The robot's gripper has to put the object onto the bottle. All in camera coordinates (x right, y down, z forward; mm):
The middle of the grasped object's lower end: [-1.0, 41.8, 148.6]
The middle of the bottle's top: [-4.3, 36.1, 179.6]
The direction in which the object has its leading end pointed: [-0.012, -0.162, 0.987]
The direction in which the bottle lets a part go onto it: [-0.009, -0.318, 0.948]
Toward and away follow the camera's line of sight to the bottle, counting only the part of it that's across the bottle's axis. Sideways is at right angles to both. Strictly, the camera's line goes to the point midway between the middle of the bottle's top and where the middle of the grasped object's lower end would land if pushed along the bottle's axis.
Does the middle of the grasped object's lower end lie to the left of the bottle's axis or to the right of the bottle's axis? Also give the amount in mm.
2.9 mm right

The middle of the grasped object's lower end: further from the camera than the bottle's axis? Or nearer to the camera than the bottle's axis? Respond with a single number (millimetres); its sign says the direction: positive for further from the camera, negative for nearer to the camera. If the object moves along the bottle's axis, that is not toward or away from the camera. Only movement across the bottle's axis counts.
-4.4

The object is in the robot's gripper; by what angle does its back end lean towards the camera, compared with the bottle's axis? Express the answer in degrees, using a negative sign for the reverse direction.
9
